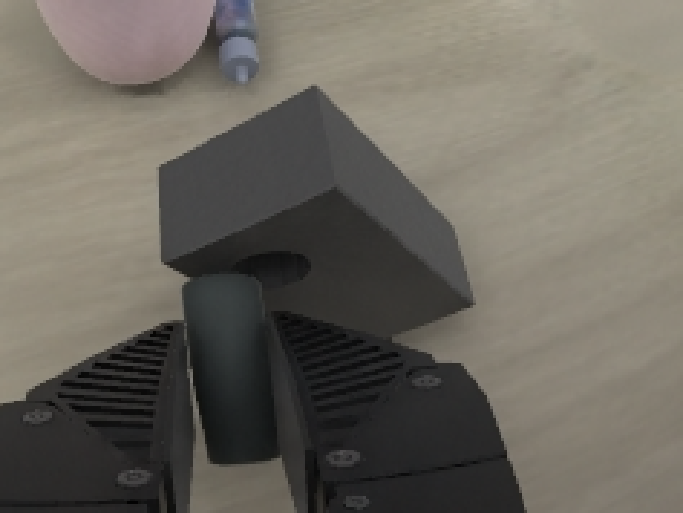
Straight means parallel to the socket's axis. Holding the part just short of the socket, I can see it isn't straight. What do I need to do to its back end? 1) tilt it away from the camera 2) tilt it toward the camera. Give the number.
2
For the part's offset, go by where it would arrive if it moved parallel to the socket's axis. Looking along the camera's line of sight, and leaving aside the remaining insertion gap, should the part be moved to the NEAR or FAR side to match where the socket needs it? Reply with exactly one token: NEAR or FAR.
FAR
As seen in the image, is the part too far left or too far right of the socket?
Too far left
